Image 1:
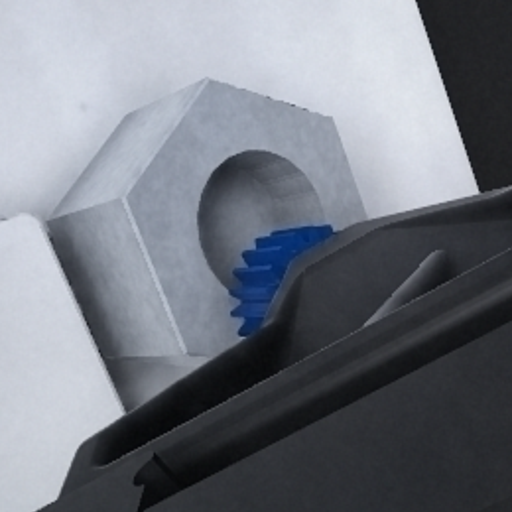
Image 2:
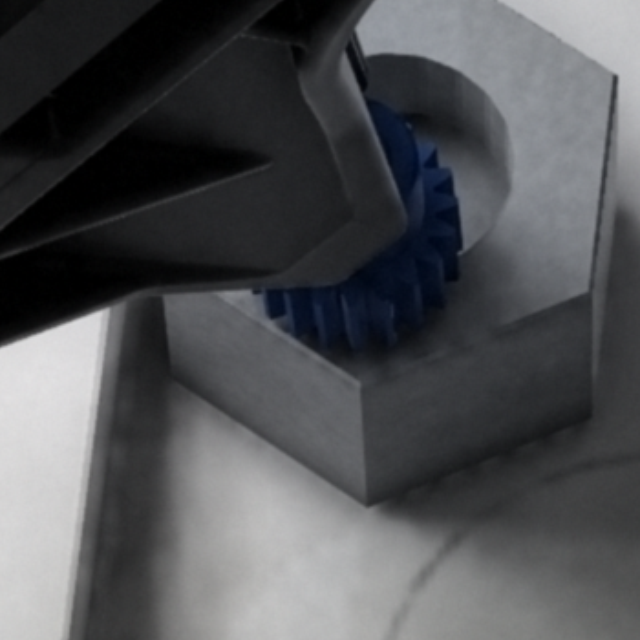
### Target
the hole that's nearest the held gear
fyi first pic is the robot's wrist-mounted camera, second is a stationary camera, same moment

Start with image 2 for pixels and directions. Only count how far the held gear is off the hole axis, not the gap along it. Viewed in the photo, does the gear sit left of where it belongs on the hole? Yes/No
Yes
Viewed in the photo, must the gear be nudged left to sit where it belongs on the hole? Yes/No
No
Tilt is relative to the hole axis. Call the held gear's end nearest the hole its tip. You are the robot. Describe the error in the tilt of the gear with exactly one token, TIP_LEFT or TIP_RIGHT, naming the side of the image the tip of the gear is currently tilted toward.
TIP_RIGHT
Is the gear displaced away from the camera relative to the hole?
No
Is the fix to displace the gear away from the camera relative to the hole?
Yes
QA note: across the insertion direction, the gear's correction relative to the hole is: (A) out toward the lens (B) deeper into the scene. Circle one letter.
B
